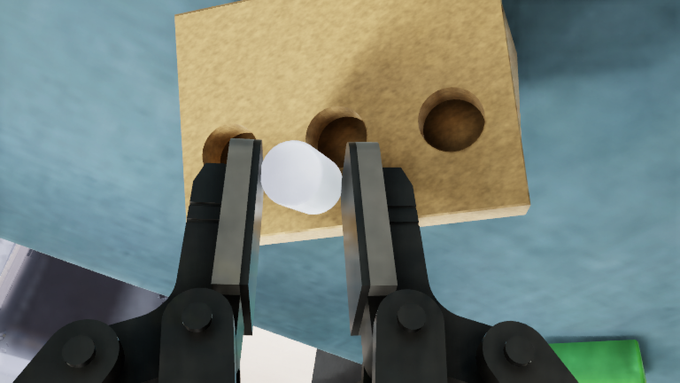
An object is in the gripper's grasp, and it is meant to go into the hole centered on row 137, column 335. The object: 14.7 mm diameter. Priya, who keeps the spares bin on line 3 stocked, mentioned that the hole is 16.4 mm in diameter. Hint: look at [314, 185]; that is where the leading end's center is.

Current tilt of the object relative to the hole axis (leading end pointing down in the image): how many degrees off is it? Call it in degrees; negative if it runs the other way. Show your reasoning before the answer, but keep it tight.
Leading end at [314, 185]
10 mm back along its center line: [303, 179]
If it were straight, that would be at [302, 179]
The difference has a component of 0.3 px up in the image
At about 4.27 px/mm, that's 0.3 / 4.27 = 0.1 mm
Its tail end leans asin(0.1 / 10) = 1° that way, so its leading end points down in the image
Answer: +1
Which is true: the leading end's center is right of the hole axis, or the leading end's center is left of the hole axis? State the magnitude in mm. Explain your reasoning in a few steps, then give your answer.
Leading end at [314, 185], hole at [335, 137]
Gap along the axis ≈ 6.9 mm
Pushed straight in, it lands at [322, 188]
Its miss has a component of 13.3 px left
Scale that way ≈ 3.73 px/mm
Offset = 13.3 / 3.73 = 3.6 mm
Answer: Left, 3.6 mm
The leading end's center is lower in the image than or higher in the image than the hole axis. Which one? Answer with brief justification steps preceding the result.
Leading end at [314, 185], hole at [335, 137]
Gap along the axis ≈ 6.9 mm
Pushed straight in, it lands at [322, 188]
Its miss has a component of 51.0 px down in the image
Scale that way ≈ 3.81 px/mm
Offset = 51.0 / 3.81 = 13.4 mm
Answer: Lower
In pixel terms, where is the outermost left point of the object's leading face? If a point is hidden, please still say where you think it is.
[286, 186]
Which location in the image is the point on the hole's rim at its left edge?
[305, 138]
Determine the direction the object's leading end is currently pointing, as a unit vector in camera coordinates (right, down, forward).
[0.24, 0.13, 0.96]
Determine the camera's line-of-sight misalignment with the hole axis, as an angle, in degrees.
19°
